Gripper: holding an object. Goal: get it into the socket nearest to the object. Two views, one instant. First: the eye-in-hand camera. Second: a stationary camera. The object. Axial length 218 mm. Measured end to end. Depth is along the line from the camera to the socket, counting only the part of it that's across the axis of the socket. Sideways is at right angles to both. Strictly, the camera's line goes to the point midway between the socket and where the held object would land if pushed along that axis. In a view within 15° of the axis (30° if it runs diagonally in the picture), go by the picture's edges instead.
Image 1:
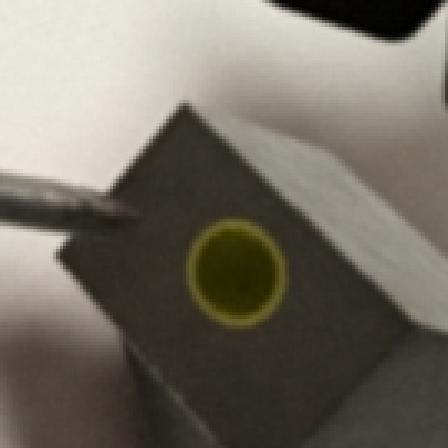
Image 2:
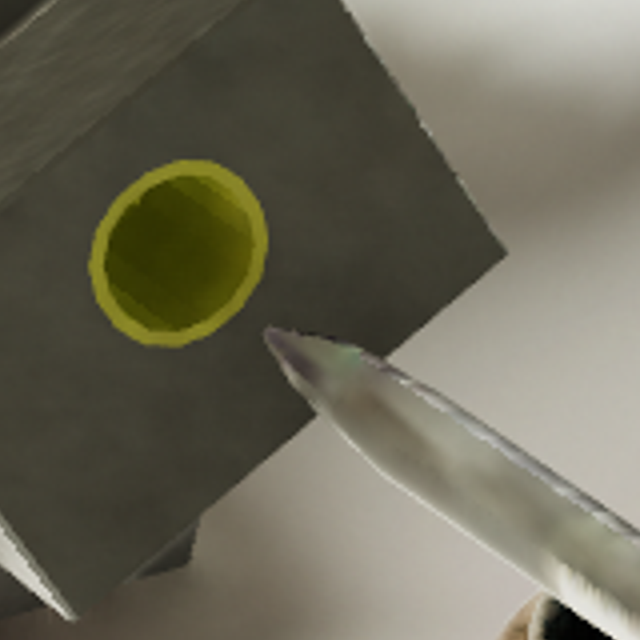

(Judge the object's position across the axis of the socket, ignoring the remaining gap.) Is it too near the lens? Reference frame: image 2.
Yes
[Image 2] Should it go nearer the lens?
No
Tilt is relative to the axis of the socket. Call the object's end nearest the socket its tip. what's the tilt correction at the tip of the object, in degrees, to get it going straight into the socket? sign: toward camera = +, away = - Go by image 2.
-5.8°
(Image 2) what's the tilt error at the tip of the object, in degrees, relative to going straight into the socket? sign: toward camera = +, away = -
+5.8°
